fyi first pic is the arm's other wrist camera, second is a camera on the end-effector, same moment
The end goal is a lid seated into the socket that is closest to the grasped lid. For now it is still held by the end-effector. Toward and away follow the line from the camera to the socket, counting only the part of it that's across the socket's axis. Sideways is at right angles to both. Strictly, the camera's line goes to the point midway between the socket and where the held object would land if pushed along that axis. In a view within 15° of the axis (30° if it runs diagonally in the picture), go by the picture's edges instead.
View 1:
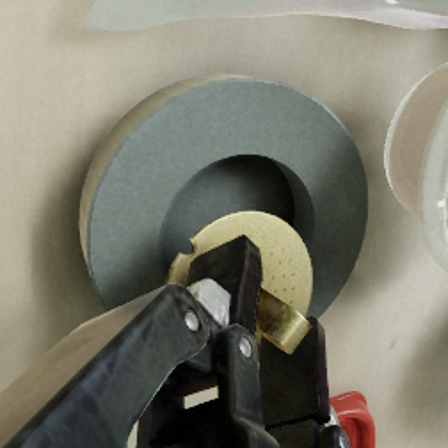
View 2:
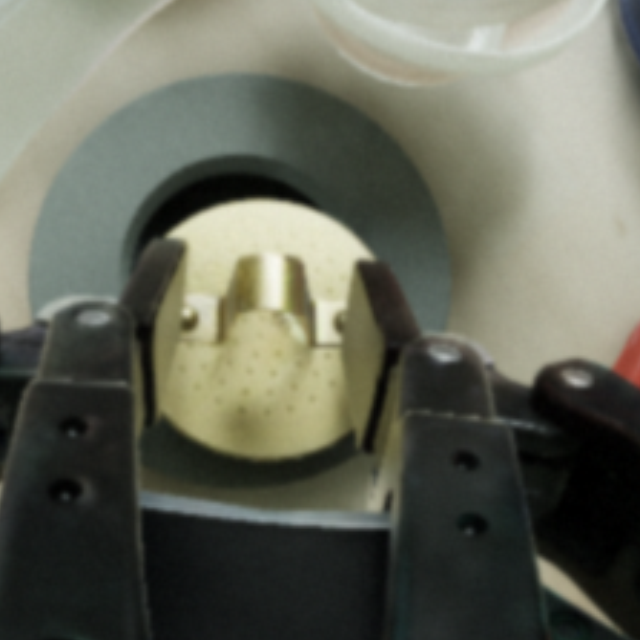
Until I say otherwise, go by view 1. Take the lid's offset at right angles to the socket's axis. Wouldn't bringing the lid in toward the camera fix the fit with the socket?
Yes

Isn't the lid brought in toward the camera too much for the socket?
No

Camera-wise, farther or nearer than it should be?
Farther

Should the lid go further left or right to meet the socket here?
right

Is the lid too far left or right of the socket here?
left

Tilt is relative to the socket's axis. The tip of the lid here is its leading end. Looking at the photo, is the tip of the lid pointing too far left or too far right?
It's pointing too far left.

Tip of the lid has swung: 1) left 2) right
1

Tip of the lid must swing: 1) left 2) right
2
